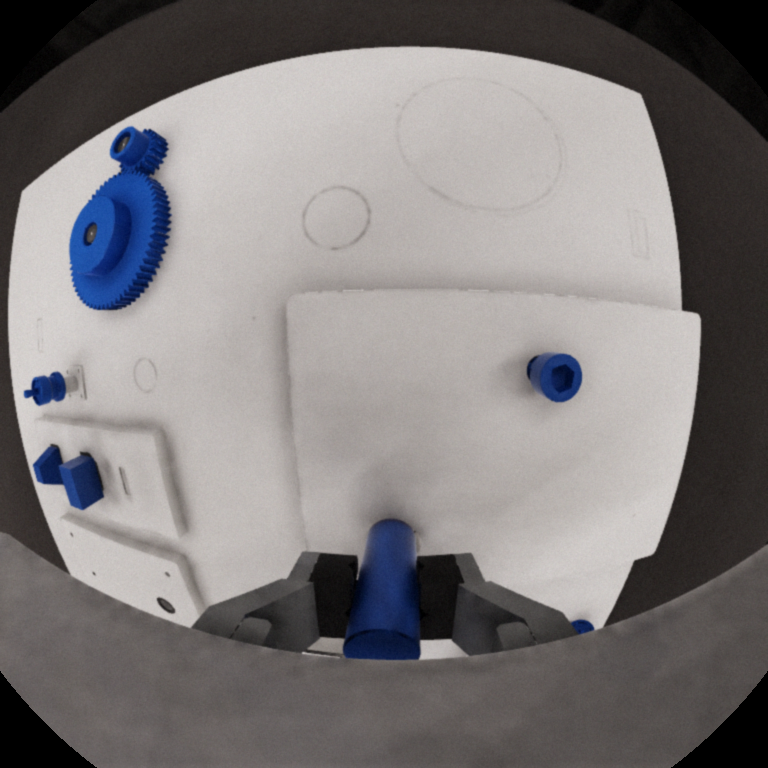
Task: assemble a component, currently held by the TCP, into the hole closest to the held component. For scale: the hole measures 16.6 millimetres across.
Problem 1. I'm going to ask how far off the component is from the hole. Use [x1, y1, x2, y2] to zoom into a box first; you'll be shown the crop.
[310, 460, 560, 710]
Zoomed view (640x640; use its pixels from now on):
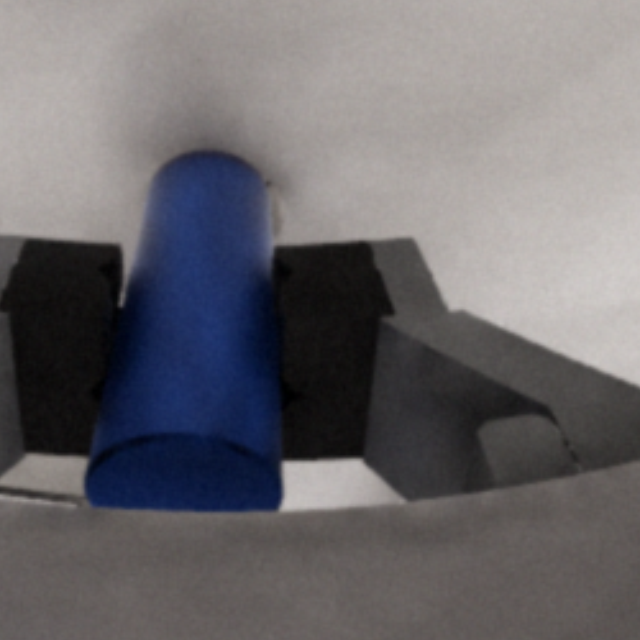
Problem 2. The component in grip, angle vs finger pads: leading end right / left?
Right
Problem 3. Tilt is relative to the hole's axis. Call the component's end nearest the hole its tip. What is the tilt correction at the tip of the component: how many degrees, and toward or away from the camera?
5° toward the camera
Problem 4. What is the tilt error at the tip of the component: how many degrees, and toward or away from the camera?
5° away from the camera
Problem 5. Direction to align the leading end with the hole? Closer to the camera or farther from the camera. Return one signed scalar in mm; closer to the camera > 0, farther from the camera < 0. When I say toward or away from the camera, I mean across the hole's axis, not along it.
-3.4
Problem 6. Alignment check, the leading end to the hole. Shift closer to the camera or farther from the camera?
Farther
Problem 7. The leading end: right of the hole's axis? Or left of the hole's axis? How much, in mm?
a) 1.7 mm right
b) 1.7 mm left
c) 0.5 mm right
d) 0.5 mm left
b
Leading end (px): (208, 201)
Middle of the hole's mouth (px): (220, 215)
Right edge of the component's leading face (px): (270, 203)
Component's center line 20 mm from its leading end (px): (201, 291)
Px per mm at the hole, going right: 7.5
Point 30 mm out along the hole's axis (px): (212, 378)
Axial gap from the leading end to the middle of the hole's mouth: 1.6 mm
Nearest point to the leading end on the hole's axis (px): (220, 222)
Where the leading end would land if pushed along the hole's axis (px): (208, 194)
